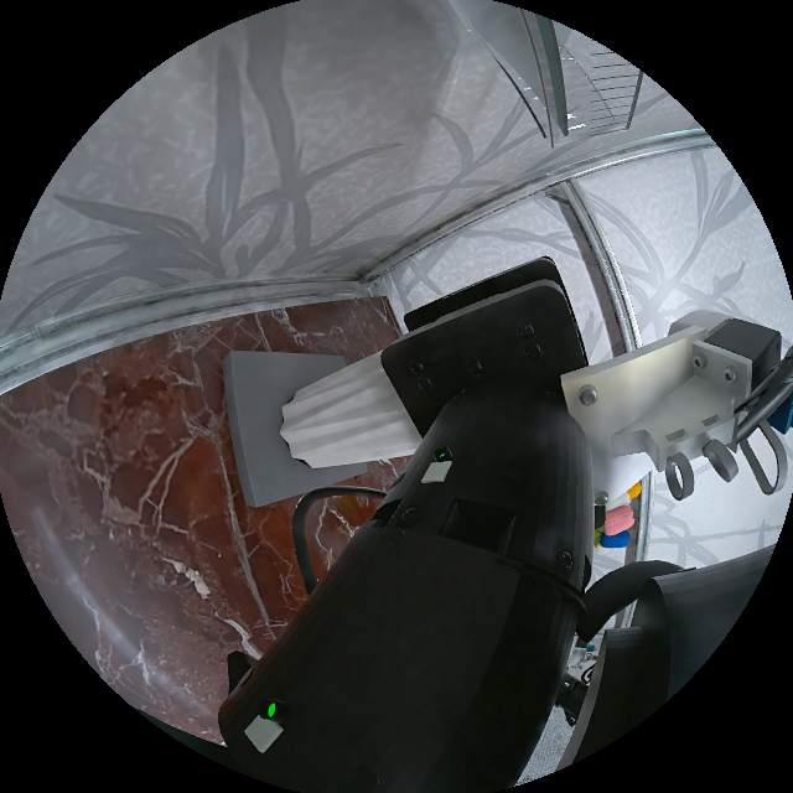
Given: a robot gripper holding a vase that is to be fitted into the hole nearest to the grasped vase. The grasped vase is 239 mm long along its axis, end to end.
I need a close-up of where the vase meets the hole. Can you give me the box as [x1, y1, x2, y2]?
[250, 340, 440, 530]
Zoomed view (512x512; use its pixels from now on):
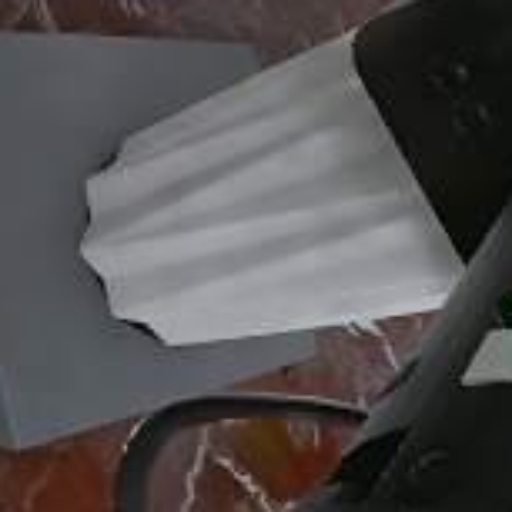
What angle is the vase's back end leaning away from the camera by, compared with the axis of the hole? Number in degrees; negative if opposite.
1.0
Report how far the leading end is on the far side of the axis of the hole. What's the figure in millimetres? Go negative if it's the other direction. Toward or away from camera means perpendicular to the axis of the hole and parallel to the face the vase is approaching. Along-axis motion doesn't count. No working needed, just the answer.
-8.6
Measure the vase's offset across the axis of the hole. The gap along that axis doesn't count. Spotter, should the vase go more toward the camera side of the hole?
No
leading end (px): (169, 238)
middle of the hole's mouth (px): (180, 236)
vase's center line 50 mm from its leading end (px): (252, 212)
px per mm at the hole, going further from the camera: 2.0
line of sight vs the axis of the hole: 35.7°
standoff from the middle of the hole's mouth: 4.5 mm
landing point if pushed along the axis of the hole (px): (163, 240)
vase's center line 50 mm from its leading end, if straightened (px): (251, 215)
